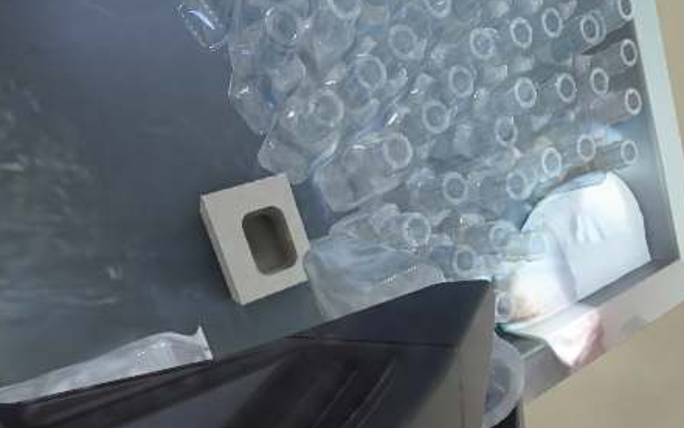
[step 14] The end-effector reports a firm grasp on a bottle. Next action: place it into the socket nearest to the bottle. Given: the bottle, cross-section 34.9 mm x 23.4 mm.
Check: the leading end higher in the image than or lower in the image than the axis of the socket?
Lower
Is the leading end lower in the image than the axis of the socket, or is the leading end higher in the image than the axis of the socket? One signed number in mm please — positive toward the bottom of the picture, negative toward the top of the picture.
20.4
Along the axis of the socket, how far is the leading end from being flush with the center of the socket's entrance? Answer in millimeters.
Can't tell exactly when looking along the axis: probably 57 to 77 mm. A look from the side would settle it.
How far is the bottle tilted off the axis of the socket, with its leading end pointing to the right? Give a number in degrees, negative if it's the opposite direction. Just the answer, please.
6
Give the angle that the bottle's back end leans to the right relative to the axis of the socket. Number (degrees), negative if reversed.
-6
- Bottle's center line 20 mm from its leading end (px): (355, 293)
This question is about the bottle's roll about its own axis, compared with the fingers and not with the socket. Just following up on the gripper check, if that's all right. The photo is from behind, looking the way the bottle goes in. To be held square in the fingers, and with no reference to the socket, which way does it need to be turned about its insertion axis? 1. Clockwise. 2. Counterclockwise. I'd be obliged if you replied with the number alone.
2
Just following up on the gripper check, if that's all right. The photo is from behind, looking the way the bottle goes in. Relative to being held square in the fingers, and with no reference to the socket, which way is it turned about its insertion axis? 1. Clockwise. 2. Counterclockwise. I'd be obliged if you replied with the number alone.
1
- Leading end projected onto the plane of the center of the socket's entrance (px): (296, 277)
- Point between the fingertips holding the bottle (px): (472, 328)
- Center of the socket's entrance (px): (270, 240)
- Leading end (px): (338, 280)
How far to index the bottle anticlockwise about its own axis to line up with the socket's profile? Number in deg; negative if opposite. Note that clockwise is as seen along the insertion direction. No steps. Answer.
-5
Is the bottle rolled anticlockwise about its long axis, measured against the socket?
Yes
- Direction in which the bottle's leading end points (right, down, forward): [-0.21, -0.22, 0.95]
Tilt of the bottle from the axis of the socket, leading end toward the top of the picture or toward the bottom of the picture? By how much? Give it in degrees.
11° up
